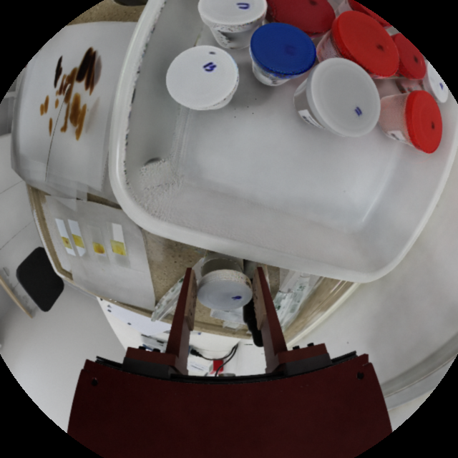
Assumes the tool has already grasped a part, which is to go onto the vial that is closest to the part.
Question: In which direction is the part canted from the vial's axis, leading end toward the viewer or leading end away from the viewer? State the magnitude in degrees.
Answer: 1.5 degrees toward
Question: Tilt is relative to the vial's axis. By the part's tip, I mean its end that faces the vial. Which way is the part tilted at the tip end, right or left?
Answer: Left
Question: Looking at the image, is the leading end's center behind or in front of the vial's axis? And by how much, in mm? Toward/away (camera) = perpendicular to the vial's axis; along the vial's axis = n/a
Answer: 5.5 mm in front
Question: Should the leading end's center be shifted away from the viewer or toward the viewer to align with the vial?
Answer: away
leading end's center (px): (224, 287)
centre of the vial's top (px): (221, 274)
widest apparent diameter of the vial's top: 44 px
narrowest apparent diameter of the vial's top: 30 px
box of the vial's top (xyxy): [200, 257, 243, 287]
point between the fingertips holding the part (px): (224, 279)
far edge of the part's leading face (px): (222, 301)
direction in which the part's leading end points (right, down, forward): [-0.04, -0.56, 0.83]
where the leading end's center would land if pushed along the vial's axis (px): (226, 270)
